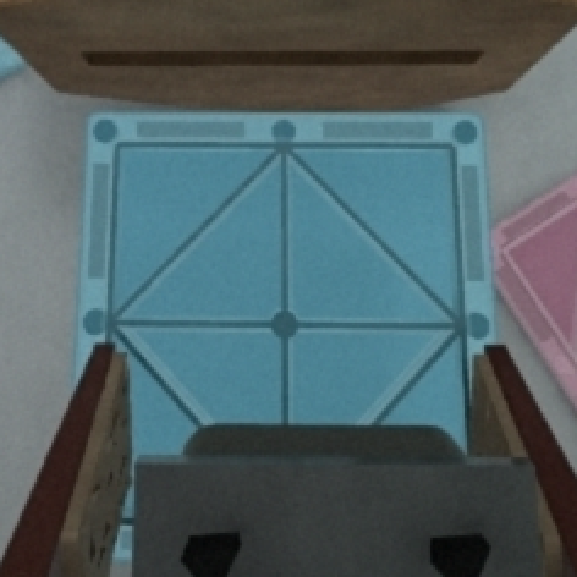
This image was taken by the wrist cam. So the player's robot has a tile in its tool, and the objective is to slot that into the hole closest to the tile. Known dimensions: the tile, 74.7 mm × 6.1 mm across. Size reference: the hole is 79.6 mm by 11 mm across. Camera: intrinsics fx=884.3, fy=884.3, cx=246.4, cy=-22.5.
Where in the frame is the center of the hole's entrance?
(281, 58)

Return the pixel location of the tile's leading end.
(283, 113)

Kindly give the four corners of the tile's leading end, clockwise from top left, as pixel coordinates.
(89, 111), (480, 112), (473, 116), (95, 115)

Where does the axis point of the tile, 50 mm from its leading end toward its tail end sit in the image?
(285, 399)

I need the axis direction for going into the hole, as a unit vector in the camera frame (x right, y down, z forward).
[0.00, -0.94, 0.35]

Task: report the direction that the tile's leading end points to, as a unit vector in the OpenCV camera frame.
[0.01, -0.96, 0.27]

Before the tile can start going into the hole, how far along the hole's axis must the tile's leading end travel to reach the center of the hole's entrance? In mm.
12 mm

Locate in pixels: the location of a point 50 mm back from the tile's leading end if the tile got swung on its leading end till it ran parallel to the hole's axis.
(286, 403)

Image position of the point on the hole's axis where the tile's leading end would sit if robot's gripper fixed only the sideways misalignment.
(281, 119)

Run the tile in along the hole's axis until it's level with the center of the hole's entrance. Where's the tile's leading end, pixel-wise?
(283, 51)

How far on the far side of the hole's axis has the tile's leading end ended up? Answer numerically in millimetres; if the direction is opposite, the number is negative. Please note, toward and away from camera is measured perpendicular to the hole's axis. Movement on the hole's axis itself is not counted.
-5

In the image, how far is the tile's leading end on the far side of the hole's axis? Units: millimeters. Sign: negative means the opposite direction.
-5

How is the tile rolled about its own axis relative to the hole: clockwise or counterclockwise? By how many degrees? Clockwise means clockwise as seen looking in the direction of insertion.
0 deg

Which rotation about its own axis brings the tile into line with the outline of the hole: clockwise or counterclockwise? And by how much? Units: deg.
0 deg

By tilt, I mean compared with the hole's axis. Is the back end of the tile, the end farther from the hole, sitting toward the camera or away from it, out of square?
Away from it
